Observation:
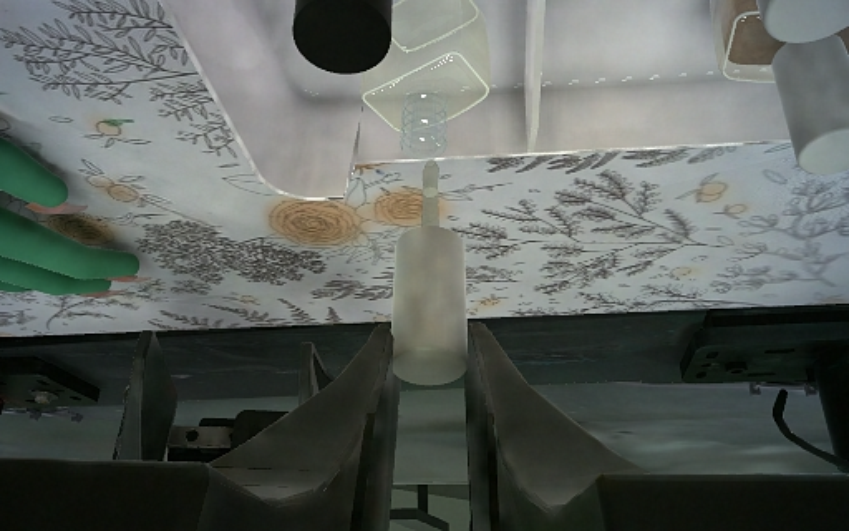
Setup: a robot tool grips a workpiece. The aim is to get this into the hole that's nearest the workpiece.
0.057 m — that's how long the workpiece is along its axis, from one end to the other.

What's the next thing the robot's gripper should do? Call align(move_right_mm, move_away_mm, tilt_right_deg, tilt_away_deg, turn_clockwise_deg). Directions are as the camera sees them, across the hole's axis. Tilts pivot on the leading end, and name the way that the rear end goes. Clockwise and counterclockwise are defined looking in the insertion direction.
align(-1.9, -2.0, 0, 9, 0)

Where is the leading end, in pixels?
x=430, y=162

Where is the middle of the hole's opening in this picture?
x=423, y=148

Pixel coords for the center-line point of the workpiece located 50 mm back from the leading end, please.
x=429, y=336

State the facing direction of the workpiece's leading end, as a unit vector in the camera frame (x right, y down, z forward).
[0.01, -0.79, 0.61]

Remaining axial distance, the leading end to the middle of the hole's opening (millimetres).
2.9 mm

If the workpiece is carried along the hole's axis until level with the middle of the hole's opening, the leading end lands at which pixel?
x=430, y=153

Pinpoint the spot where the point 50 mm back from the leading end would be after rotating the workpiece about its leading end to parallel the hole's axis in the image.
x=426, y=353
